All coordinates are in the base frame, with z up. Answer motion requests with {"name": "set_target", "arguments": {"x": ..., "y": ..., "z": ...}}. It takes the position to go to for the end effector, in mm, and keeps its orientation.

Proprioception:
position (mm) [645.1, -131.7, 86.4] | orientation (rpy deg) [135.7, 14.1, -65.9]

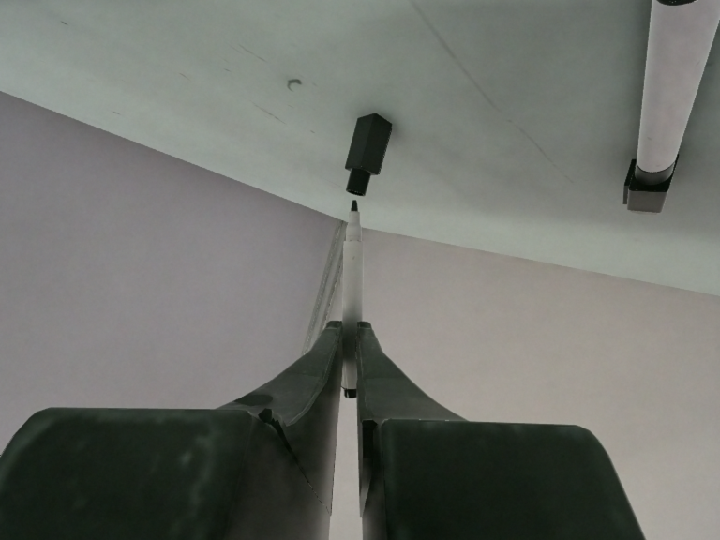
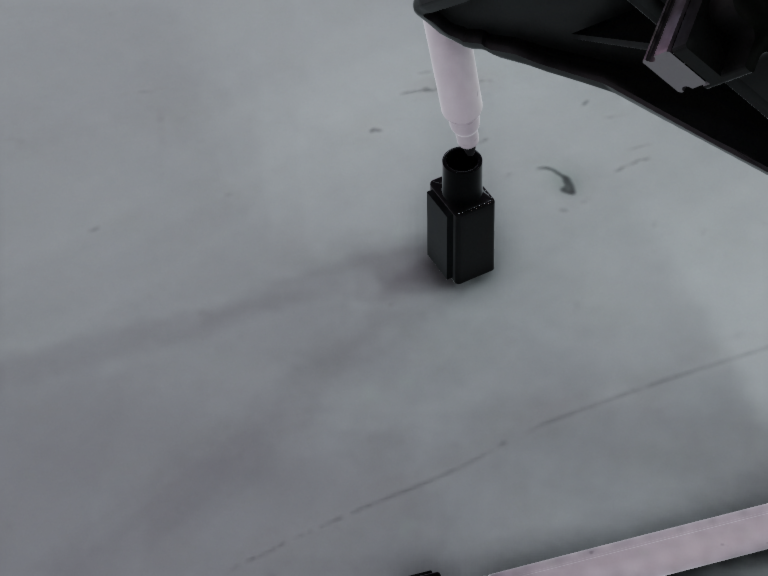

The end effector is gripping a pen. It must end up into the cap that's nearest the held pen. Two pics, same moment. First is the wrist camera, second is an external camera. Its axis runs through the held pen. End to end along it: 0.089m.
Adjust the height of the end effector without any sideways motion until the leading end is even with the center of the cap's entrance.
{"name": "set_target", "arguments": {"x": 645.1, "y": -131.7, "z": 83.0}}
